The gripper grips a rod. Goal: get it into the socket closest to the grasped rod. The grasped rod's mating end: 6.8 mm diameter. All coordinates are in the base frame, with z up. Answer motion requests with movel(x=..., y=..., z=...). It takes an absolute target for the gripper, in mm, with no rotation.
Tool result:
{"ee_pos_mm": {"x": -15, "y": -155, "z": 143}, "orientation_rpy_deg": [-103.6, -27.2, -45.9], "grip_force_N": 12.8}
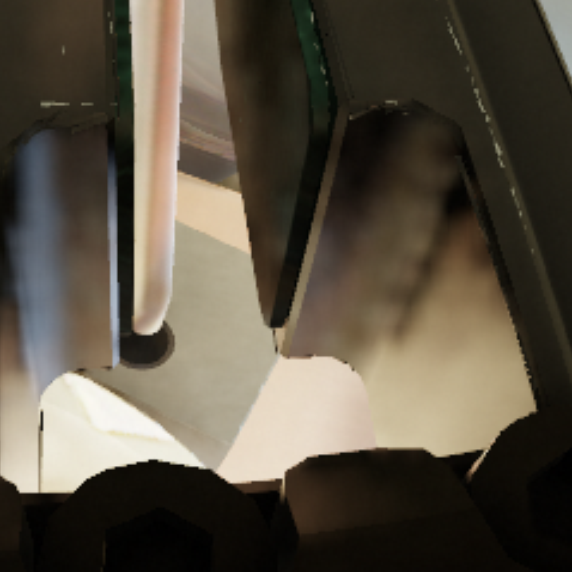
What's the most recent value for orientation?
[-103.6, -27.2, -45.9]
